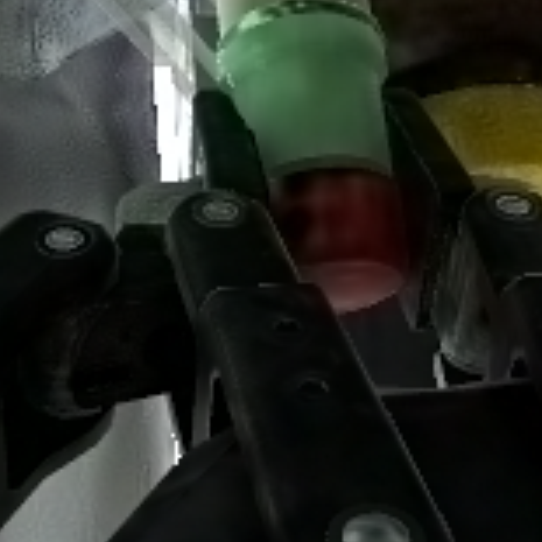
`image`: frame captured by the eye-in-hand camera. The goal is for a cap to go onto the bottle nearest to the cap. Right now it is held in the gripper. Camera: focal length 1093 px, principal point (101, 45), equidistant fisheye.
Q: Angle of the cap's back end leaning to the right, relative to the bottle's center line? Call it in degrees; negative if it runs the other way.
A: 0

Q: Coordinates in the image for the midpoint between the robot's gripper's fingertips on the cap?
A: (297, 141)

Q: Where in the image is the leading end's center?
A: (318, 203)

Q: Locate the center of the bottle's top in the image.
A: (318, 192)

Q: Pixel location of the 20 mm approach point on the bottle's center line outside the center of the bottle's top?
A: (333, 324)

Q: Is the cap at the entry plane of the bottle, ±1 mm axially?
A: yes

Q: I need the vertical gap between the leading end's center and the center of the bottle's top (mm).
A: 0.6 mm

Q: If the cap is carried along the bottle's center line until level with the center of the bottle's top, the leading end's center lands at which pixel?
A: (317, 199)
